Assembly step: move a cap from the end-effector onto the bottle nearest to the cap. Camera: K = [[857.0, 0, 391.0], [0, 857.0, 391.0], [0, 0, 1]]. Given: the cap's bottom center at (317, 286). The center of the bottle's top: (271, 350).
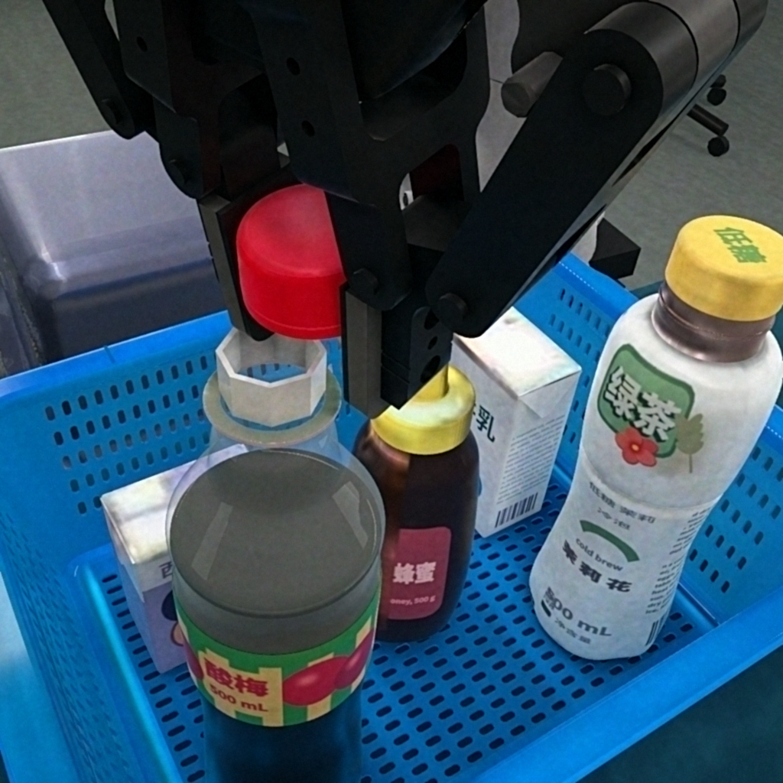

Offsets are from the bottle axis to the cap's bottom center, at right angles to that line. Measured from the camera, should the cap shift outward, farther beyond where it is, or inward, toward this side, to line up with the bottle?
Outward
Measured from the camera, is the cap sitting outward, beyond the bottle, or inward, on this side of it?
Inward
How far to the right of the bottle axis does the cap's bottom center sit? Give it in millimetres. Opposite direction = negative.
+10.2
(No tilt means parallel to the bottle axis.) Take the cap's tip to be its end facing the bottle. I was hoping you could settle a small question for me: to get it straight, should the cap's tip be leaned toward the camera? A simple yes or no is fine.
Yes
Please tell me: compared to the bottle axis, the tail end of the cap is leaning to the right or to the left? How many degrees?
left, 5 degrees
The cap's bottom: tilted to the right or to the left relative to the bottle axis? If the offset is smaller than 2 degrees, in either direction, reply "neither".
right
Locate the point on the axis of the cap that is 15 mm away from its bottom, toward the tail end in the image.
(311, 228)
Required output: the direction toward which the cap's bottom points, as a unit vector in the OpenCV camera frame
[0.01, 0.64, 0.77]
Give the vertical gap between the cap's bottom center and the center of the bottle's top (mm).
25.0 mm
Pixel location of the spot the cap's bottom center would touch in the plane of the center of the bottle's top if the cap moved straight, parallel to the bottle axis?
(316, 376)
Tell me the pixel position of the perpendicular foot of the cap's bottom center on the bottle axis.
(268, 260)
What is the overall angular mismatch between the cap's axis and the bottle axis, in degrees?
9 degrees
